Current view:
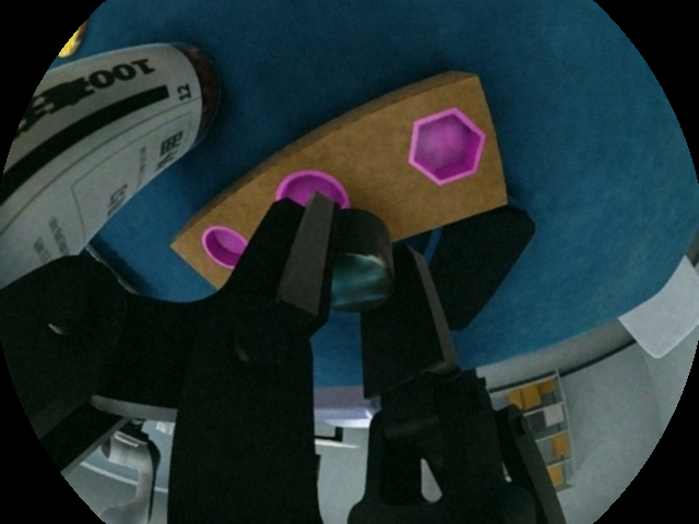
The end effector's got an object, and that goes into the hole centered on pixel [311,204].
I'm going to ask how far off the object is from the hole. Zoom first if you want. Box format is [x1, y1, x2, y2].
[220, 100, 490, 370]
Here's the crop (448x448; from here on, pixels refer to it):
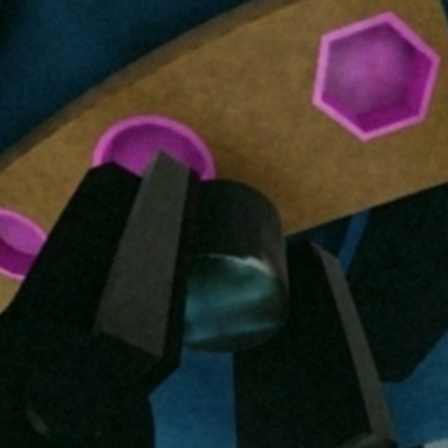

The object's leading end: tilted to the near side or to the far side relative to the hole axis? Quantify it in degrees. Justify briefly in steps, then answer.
Leading end at (219, 232)
10 mm back along its center line: (215, 273)
If it were straight, that would be at (214, 273)
The difference has a component of 0.4 px to the near side
At about 4.5 px/mm, that's 0.4 / 4.5 = 0.1 mm
Its tail end leans asin(0.1 / 10) = 1° that way, so its leading end points to the far side
So: Far side, 1°

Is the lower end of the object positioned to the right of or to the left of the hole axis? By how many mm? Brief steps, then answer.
Leading end at (219, 232), hole at (152, 172)
Gap along the axis ≈ 32.2 mm
Pushed straight in, it lands at (228, 145)
Its miss has a component of 67.1 px right
Scale that way ≈ 4.08 px/mm
Offset = 67.1 / 4.08 = 16.4 mm
So: Right, 16.4 mm

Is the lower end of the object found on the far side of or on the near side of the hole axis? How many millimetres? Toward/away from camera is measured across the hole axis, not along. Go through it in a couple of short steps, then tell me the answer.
Leading end at (219, 232), hole at (152, 172)
Gap along the axis ≈ 32.2 mm
Pushed straight in, it lands at (228, 145)
Its miss has a component of 45.0 px to the near side
Scale that way ≈ 3.48 px/mm
Offset = 45.0 / 3.48 = 12.9 mm
So: Near side, 12.9 mm

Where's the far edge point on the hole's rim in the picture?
(144, 213)

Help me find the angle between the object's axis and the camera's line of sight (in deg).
40°
